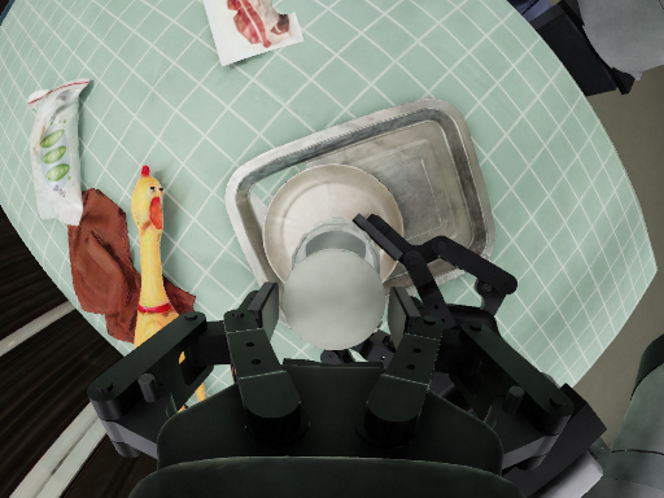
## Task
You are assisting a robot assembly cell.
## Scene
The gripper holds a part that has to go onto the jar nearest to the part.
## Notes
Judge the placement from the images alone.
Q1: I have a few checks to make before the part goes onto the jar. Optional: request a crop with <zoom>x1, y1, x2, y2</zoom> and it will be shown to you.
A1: <zoom>260, 190, 480, 410</zoom>
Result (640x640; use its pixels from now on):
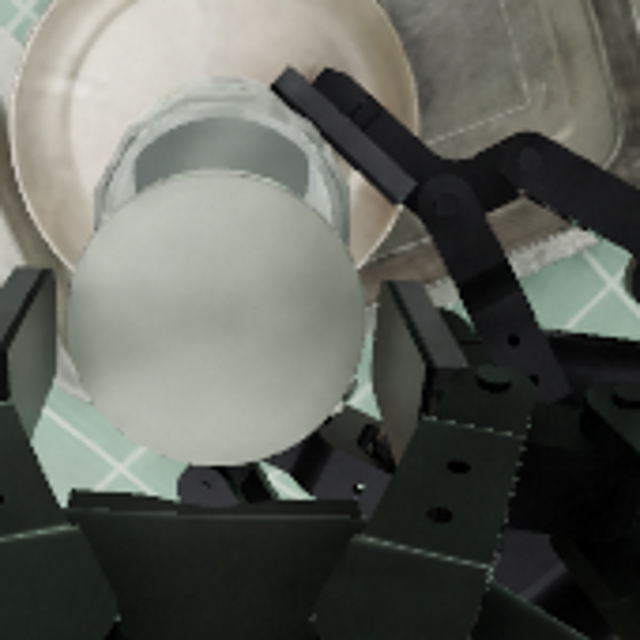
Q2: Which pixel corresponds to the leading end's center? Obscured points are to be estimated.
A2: (225, 317)
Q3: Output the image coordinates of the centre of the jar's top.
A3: (222, 226)
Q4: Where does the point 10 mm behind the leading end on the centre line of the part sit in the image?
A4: (225, 330)
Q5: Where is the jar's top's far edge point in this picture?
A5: (228, 337)
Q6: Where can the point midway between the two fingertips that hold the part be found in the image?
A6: (215, 329)
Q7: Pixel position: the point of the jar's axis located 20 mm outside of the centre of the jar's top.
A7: (224, 262)
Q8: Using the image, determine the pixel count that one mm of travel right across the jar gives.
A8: 5.3
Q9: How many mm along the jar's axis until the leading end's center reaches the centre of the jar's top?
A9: 7.4 mm
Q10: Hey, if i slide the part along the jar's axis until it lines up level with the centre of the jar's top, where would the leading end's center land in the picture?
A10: (224, 302)
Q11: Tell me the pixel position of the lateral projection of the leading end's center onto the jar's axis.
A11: (223, 238)
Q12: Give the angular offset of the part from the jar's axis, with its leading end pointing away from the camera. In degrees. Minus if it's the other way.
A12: +11
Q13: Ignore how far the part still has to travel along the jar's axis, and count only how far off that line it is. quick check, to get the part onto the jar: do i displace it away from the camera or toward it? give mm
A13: toward the camera, 15.4 mm
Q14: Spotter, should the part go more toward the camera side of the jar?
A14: Yes
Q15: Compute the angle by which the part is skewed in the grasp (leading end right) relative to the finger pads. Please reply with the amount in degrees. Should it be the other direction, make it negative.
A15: 0
